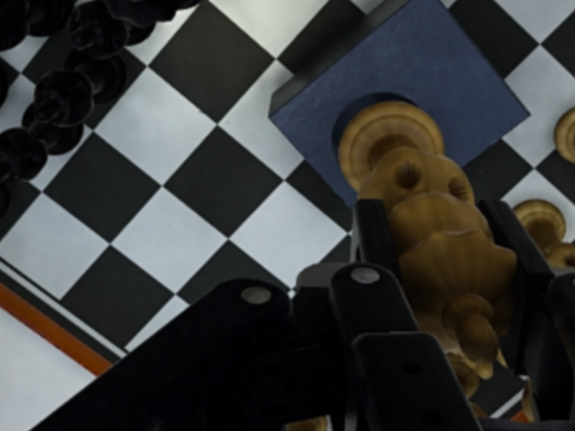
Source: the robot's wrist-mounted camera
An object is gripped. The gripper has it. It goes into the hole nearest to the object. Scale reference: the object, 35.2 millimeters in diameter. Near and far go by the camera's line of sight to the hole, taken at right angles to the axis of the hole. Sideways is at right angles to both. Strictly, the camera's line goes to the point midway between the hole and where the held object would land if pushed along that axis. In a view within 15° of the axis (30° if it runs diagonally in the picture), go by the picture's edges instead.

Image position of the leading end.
(390, 150)
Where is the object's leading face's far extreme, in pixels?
(406, 195)
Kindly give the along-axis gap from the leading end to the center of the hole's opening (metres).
0.0333
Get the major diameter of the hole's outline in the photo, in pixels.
100
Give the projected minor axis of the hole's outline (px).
93
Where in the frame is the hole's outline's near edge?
(364, 95)
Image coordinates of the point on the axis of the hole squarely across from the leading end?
(391, 169)
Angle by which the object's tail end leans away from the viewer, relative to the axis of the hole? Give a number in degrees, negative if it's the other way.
-1
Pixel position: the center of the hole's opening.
(381, 140)
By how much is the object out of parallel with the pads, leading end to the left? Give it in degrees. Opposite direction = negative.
0
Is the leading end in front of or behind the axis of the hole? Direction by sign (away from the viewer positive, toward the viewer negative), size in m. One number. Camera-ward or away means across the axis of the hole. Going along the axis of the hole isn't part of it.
-0.0067
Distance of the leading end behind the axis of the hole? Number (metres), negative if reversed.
-0.0067
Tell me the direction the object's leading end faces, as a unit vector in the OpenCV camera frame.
[0.03, -0.26, 0.96]
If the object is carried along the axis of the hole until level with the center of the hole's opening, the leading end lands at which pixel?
(379, 123)
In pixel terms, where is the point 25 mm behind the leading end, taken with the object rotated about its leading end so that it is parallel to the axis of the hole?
(400, 176)
